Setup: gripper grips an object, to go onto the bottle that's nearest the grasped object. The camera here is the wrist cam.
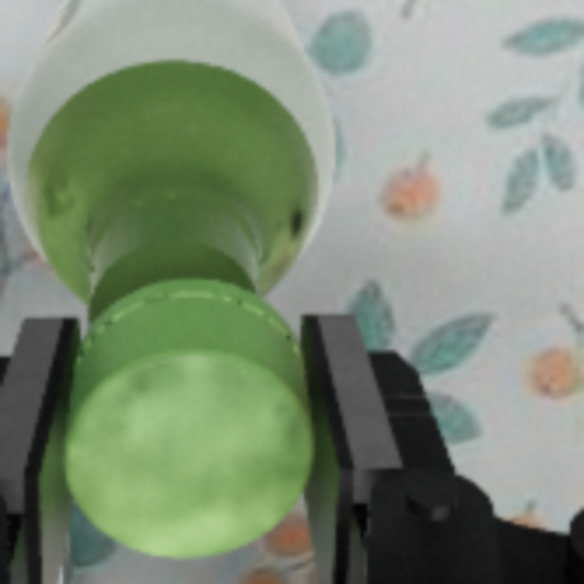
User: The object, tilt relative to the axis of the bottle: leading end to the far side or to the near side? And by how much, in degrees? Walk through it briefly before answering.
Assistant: If it were straight, the object would be seen about 34° from end-on
It's seen about 34° from end-on
Its back end leans 34 - 34 = 0°
Answer: 0°

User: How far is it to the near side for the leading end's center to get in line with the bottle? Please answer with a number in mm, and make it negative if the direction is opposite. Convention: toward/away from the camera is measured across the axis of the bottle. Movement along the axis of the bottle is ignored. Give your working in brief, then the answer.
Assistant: Leading end at [189, 379], bottle at [175, 316]
Gap along the axis ≈ 19.4 mm
Pushed straight on, it lands at [187, 303]
Its miss has a component of 12.4 px to the near side
Scale that way ≈ 5.93 px/mm
Offset = 12.4 / 5.93 = 2.1 mm
Answer: -2.1

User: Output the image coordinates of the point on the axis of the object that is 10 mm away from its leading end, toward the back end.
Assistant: [190, 426]

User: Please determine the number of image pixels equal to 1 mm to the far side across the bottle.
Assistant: 5.9

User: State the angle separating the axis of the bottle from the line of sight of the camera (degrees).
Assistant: 31

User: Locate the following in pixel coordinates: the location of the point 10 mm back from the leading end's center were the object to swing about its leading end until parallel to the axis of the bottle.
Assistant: [191, 426]
